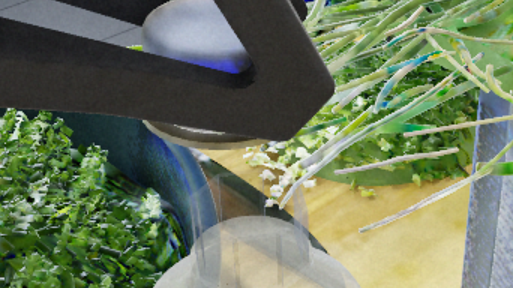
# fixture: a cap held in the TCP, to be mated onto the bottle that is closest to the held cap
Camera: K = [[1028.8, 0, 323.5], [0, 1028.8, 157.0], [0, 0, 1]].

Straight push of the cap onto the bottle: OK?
Not yet. Tilt the cap's tail end 4° toward the viewer, pivoting on its leading end. Move the cap 3.2 mm to the right and 2.6 mm away from the viewer. Then slide it straight on.
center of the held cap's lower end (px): (225, 105)
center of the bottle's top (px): (248, 203)
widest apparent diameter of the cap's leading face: 168 px
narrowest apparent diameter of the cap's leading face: 82 px
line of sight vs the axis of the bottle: 52°
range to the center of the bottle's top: 21.9 cm
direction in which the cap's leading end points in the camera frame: [-0.01, 0.85, 0.53]
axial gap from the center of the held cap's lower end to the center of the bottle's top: 26.5 mm
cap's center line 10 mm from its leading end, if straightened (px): (222, 61)
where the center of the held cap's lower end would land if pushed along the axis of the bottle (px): (233, 212)
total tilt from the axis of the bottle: 4°
